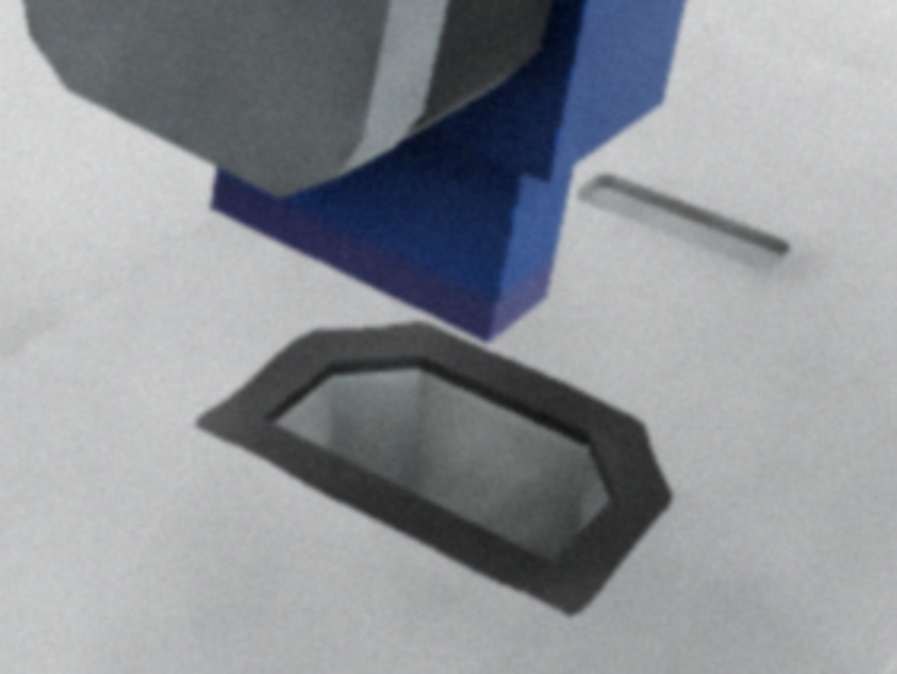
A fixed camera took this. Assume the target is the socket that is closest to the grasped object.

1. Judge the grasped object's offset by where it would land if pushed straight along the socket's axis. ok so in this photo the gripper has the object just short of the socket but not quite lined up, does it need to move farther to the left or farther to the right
farther to the right
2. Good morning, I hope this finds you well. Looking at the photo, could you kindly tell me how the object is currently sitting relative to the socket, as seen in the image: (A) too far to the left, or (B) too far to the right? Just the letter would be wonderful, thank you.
A
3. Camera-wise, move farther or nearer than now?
Farther
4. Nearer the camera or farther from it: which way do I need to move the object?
Farther from it.
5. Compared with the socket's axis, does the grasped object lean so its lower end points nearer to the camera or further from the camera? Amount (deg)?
4° nearer
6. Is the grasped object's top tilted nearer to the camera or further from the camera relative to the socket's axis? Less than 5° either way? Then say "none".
none
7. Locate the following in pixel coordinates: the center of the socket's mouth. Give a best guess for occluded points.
[453, 439]
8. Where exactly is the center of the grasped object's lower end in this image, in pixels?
[386, 245]
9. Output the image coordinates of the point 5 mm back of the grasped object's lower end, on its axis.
[401, 159]
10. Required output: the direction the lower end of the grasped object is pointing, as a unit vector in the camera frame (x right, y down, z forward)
[-0.16, 0.92, 0.35]
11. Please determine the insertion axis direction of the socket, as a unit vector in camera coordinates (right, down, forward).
[-0.05, 0.91, 0.41]
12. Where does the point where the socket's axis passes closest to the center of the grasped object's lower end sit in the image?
[467, 235]
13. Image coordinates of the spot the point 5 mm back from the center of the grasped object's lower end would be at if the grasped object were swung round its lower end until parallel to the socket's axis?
[390, 161]
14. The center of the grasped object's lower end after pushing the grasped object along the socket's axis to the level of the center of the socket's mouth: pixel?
[376, 450]
